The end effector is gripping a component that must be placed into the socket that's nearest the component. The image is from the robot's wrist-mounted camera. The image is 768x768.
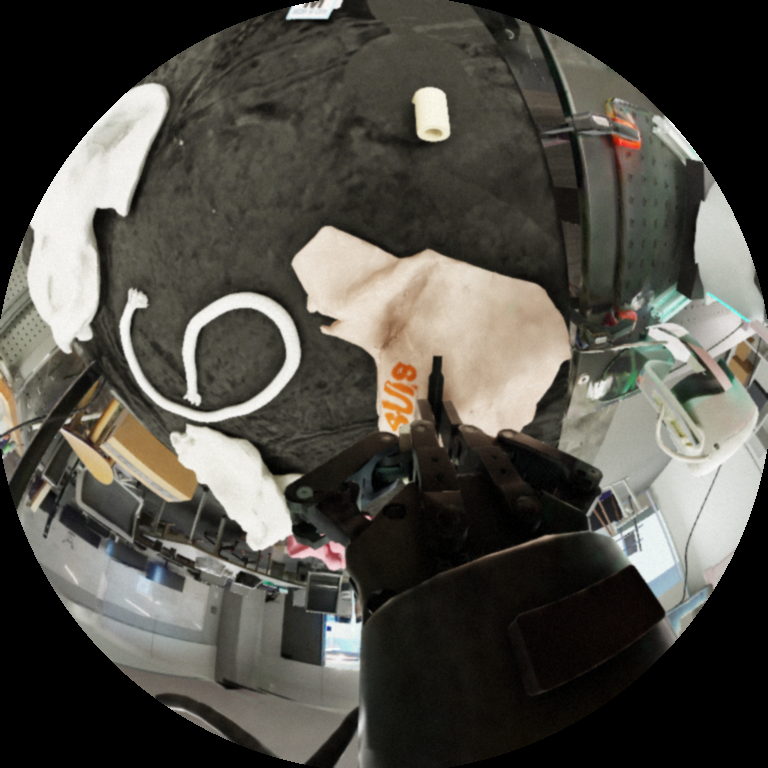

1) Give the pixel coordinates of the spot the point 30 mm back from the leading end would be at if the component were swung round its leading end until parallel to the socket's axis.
(435, 401)
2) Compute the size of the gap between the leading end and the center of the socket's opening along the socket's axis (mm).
141 mm
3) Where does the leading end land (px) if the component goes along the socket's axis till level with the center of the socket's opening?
(434, 138)
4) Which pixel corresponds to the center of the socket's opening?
(433, 133)
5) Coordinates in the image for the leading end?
(437, 355)
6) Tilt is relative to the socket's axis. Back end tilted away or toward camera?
toward
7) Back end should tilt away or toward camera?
away
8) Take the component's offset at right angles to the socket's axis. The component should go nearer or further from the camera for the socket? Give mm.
Nearer, 6 mm.
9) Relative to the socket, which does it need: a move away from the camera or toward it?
toward
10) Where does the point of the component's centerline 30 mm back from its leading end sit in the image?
(434, 402)
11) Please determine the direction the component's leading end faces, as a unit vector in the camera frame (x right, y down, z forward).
[0.01, -0.96, -0.27]
